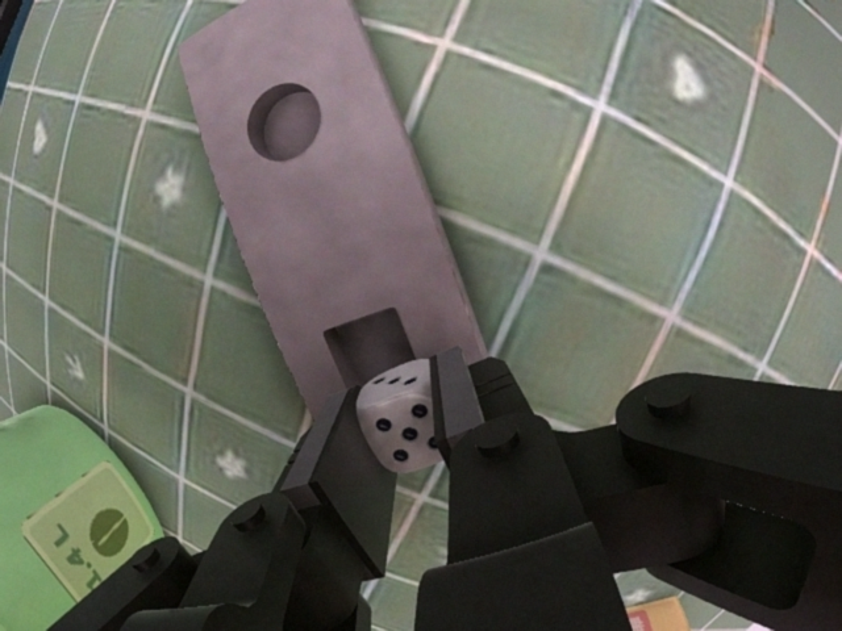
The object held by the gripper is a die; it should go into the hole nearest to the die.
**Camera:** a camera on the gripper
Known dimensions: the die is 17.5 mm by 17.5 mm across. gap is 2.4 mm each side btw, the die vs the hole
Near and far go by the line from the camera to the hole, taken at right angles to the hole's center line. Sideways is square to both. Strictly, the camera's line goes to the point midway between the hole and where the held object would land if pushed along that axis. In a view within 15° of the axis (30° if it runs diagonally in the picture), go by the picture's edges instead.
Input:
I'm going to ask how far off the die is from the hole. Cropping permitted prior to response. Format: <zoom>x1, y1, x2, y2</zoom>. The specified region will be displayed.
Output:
<zoom>250, 180, 540, 470</zoom>
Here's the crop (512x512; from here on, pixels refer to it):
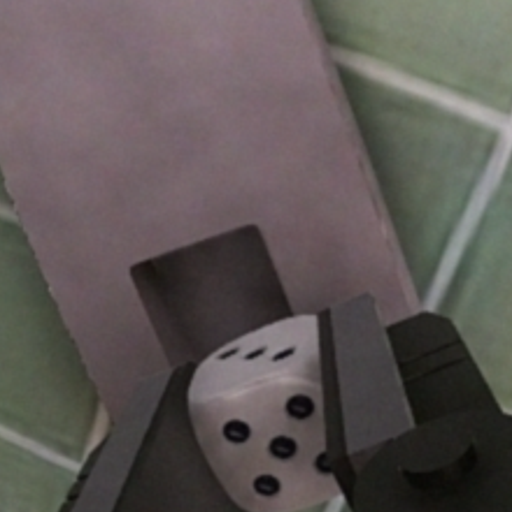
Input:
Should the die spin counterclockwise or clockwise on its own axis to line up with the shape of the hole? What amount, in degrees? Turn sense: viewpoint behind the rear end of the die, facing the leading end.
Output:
Clockwise, 4.0°
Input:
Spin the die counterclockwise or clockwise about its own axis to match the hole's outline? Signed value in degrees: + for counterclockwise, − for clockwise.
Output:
-4.0
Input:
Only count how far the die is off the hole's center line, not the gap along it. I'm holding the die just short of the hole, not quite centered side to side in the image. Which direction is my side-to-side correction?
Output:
Leftward.
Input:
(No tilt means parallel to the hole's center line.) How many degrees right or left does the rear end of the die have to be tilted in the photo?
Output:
4.9° left.
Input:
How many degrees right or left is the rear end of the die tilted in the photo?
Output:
4.9° right.
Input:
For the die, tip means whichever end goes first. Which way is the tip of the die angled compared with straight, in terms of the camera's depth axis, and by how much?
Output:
Away from the camera, 3.6°
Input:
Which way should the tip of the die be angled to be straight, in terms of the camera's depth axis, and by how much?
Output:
Toward the camera, 3.6°
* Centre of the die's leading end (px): (287, 383)
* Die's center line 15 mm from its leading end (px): (283, 438)
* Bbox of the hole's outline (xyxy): [126, 221, 308, 390]
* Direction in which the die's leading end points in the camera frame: [0.01, -0.23, 0.97]
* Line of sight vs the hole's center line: 23.9°
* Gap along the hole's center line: 18.6 mm
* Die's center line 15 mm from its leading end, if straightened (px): (269, 440)
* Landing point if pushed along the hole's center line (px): (303, 331)
